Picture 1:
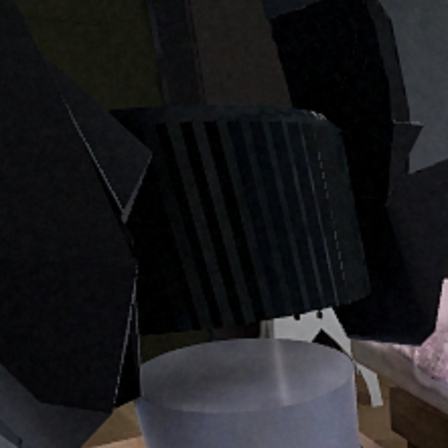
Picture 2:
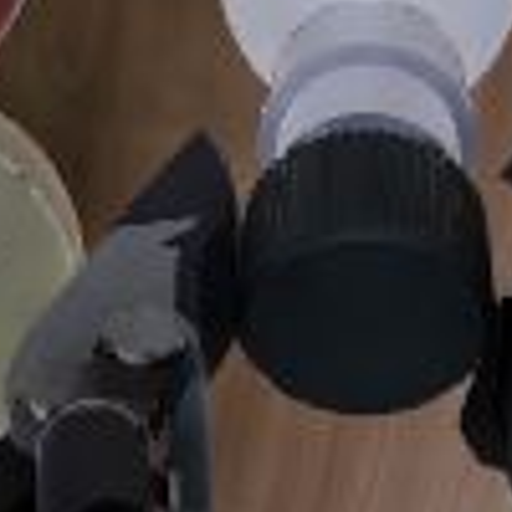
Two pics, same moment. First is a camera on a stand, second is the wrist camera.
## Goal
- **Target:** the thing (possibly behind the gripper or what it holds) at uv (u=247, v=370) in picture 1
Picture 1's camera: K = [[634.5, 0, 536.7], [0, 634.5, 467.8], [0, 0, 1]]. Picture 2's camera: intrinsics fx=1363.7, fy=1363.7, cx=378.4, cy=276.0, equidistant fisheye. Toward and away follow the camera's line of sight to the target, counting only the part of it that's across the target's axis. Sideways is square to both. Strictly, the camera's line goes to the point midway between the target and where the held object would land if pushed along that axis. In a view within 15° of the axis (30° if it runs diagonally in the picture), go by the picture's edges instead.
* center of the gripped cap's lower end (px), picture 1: (240, 308)
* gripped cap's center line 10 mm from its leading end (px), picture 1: (216, 220)
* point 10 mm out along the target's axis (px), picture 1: (235, 291)
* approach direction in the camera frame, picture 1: [-0.07, 0.87, 0.49]
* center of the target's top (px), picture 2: (366, 202)
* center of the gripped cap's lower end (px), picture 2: (365, 228)
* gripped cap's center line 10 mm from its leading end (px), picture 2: (364, 279)
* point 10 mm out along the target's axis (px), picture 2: (366, 237)
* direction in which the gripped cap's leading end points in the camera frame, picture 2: [0.00, -0.66, 0.75]
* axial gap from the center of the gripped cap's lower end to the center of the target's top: 8.0 mm
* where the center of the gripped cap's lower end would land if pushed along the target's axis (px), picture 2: (365, 200)
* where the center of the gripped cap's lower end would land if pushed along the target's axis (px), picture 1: (250, 370)
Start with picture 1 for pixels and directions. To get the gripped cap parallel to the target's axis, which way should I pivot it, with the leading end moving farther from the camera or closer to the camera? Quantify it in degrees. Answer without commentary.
10 degrees farther
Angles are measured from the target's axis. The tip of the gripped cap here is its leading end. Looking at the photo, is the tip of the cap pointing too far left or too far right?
It's pointing too far right.
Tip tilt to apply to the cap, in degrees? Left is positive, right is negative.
+6°
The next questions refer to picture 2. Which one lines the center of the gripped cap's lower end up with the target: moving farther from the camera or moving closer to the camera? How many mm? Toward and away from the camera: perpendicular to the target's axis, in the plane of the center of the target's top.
0.3 mm farther
